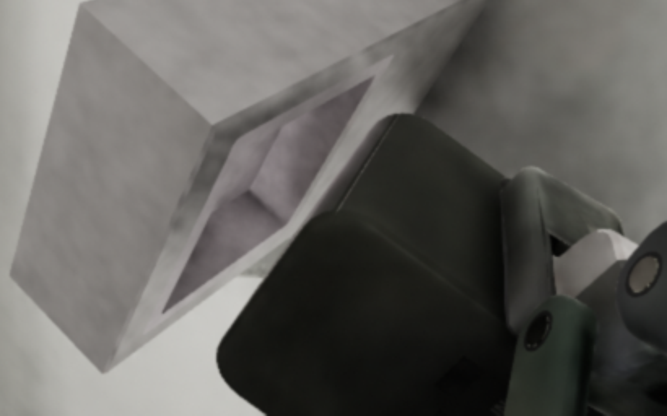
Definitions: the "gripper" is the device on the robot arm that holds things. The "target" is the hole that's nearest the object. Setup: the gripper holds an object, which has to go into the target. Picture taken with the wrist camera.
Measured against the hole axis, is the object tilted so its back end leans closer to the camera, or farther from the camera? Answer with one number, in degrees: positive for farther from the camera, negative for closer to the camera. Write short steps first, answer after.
If it were straight, the object would be seen about 79° from end-on
It's seen about 91° from end-on
Its back end leans 91 - 79 = 12° farther from the camera, so its leading end points closer to the camera
Final answer: 12
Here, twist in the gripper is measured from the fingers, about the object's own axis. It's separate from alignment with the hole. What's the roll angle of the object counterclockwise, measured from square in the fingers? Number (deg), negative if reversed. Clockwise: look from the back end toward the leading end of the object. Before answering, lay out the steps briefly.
Across its leading end, its midline runs from (252, 289) to (355, 151)
Square in the fingers, that would run from (251, 291) to (356, 150)
So it's rolled about 1° counterclockwise
Final answer: 1
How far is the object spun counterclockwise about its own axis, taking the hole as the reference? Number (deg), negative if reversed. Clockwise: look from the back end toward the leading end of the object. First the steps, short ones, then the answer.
Across its leading end, its midline runs from (252, 289) to (355, 151)
Matched to the hole, that would run from (258, 281) to (350, 158)
So it's rolled about 8° clockwise
Final answer: -8
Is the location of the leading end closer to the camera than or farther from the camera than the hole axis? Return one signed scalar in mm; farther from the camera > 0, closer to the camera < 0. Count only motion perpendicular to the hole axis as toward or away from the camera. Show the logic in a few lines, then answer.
Leading end at (300, 225), hole at (269, 194)
Gap along the axis ≈ 10.9 mm
Pushed straight in, it lands at (258, 186)
Its miss has a component of 12.6 px closer to the camera
Scale that way ≈ 1.34 px/mm
Offset = 12.6 / 1.34 = 9.4 mm
Final answer: -9.4
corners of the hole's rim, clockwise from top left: (242, 148), (377, 73), (287, 224), (160, 315)
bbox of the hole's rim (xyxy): [160, 73, 377, 315]
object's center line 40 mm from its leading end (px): (474, 351)
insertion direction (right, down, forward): [-0.73, -0.65, 0.21]
